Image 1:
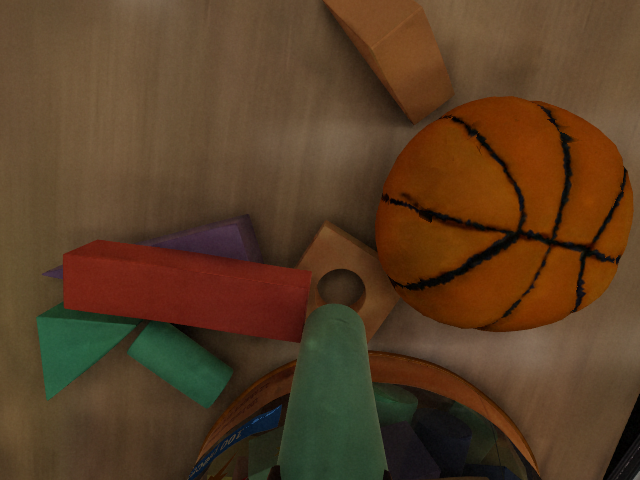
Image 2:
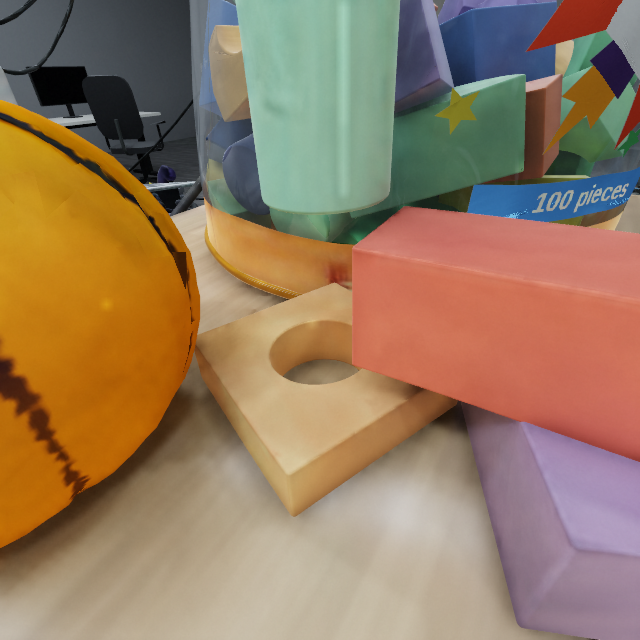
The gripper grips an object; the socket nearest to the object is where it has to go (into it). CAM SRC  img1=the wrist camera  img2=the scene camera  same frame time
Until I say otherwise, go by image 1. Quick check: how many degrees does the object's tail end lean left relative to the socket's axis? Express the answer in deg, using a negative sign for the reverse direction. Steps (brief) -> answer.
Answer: Leading end at (334, 331)
50 mm back along its center line: (333, 377)
If it were straight, that would be at (331, 379)
The difference has a component of 1.8 px right
At about 2.07 px/mm, that's 1.8 / 2.07 = 0.9 mm
Its tail end leans asin(0.9 / 50) = 1° that way, so its leading end points left
Answer: -1

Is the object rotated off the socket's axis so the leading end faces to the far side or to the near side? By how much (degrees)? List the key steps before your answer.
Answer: Leading end at (334, 331)
50 mm back along its center line: (333, 377)
If it were straight, that would be at (331, 379)
The difference has a component of 1.7 px to the near side
At about 1.84 px/mm, that's 1.7 / 1.84 = 0.9 mm
Its tail end leans asin(0.9 / 50) = 1° that way, so its leading end points to the far side
Answer: Far side, 1°

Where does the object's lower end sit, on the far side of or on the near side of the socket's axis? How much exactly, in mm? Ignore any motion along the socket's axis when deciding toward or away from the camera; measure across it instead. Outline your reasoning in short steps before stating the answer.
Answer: Image 1: leading end at (334, 331), socket at (340, 294)
Image 2: leading end at (325, 195), socket at (320, 349)
Let g be the gap along the axis, d the offset away from image 1's camera, and s the offset to the right in image 1
s ≈ -2.6 mm
In image 1 it looks 22.7 mm out along the axis: 0.37 g + 0.93 d + 0.01 s = 22.7
In image 2 it looks 44.9 mm out along the axis: 0.79 g + 0.55 d + 0.26 s = 44.9
Solving: g = 56.3 mm, d = 2.1 mm
Answer: Far side, 2.1 mm

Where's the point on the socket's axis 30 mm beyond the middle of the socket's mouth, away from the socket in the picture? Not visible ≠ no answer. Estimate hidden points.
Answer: (339, 310)

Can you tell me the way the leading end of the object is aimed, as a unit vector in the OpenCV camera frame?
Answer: [0.04, -0.22, 0.97]

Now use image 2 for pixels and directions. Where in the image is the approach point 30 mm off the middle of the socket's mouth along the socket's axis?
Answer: (317, 277)

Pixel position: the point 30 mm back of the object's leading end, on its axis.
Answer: (319, 72)

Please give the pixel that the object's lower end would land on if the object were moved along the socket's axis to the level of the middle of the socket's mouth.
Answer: (329, 347)

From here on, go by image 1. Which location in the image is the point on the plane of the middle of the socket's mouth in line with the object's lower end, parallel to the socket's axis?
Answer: (336, 296)

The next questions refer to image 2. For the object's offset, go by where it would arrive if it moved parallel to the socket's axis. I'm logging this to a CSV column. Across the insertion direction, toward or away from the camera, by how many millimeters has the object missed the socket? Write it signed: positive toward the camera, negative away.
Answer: -1.0

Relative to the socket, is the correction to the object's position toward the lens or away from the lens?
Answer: Toward the lens
